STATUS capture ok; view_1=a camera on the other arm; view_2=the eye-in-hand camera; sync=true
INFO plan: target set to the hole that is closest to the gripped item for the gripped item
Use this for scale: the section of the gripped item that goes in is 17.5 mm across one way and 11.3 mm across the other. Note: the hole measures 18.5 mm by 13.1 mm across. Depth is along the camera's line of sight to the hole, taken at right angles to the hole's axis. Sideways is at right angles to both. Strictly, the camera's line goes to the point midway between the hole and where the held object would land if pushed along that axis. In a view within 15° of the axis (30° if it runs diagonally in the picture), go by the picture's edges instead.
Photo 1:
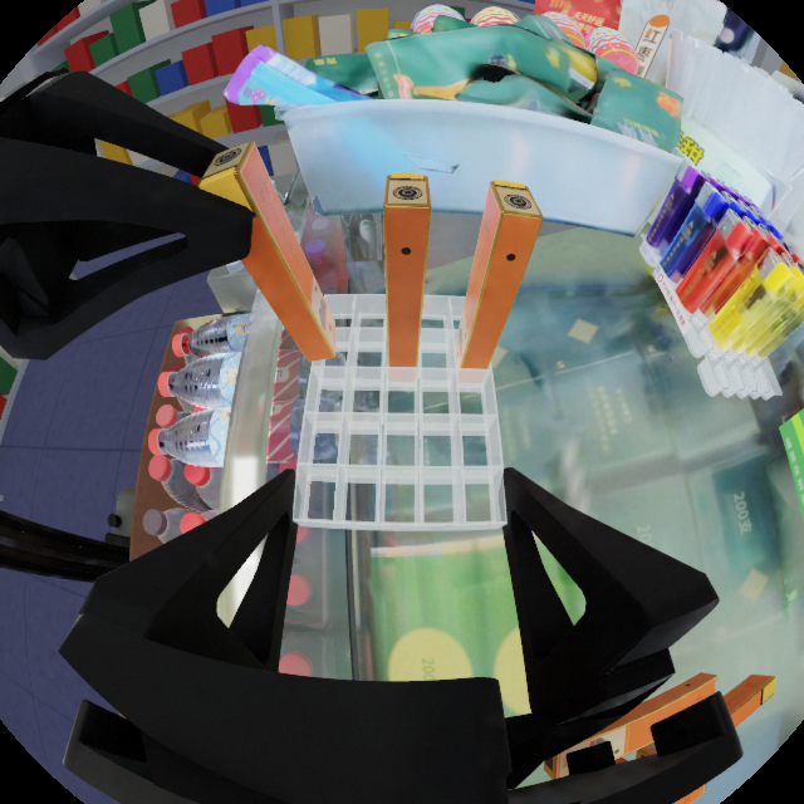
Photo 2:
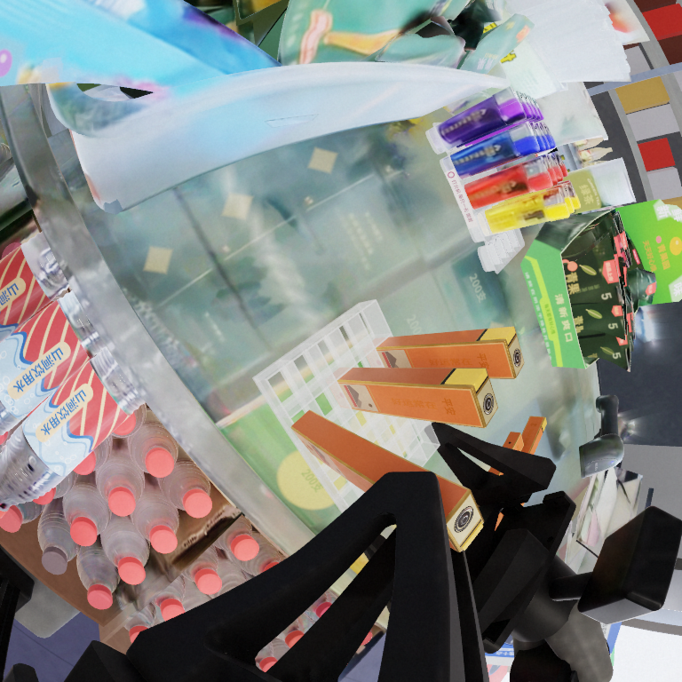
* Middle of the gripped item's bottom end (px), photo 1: (322, 341)
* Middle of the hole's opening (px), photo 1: (332, 346)
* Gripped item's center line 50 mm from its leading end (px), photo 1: (271, 249)
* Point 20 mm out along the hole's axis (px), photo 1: (323, 313)
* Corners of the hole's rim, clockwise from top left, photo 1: (319, 328), (350, 328), (346, 366), (313, 365)
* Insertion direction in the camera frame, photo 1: [-0.01, 0.46, 0.89]
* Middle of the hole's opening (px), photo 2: (313, 426)
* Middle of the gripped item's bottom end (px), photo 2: (310, 431)
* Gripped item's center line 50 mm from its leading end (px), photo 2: (387, 479)
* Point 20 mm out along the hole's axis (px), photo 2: (340, 434)
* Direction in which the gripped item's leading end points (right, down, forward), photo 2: [-0.53, -0.08, 0.84]
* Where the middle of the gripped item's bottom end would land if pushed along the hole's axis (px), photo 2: (306, 430)
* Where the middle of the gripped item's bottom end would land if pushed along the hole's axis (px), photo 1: (323, 346)
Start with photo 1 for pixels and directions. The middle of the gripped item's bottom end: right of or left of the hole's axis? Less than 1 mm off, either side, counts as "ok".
Left
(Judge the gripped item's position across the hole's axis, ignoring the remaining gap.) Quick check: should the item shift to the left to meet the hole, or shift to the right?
It should shift to the right.
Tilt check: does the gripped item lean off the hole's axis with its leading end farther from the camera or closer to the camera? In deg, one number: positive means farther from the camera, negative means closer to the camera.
2
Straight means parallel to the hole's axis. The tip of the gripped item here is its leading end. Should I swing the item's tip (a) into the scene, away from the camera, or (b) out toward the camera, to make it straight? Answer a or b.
b
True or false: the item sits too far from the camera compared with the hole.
True
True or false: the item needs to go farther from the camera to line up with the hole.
False
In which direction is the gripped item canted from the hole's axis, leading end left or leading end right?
Right
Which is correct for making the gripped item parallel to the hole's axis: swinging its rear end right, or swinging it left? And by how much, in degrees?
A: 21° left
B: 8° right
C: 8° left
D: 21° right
B
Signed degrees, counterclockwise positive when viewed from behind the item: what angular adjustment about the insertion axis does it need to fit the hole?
-7
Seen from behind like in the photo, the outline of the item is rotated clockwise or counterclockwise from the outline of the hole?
counterclockwise
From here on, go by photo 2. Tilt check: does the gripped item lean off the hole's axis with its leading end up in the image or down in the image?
Up
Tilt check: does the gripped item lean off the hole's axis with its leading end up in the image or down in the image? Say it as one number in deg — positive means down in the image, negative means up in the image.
-8
